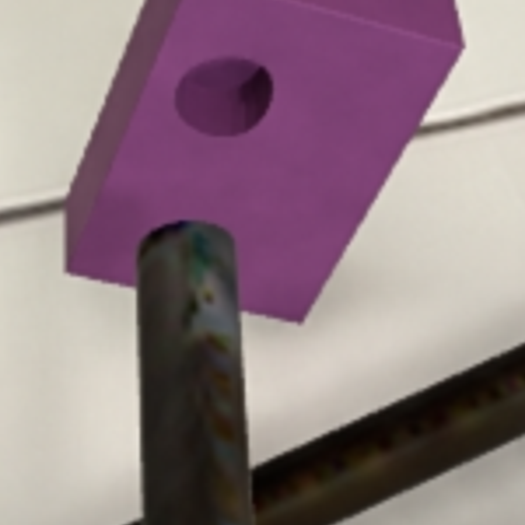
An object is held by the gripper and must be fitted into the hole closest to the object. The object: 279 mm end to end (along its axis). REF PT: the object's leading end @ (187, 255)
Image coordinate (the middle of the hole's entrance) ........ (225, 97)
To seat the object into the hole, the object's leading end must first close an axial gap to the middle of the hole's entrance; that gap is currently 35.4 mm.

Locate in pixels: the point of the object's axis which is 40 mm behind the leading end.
(196, 440)
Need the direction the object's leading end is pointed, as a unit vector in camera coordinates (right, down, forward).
[-0.04, -0.84, 0.55]
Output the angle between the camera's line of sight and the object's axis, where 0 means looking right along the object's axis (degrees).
48.3 degrees
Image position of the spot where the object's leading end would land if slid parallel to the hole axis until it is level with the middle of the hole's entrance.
(179, 120)
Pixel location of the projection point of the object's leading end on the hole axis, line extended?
(237, 232)
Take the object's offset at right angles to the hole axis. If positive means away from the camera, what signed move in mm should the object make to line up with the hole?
-4.5 mm
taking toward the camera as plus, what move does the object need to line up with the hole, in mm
+4.5 mm
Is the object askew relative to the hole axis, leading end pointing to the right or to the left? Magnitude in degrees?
Right, 0.8 degrees
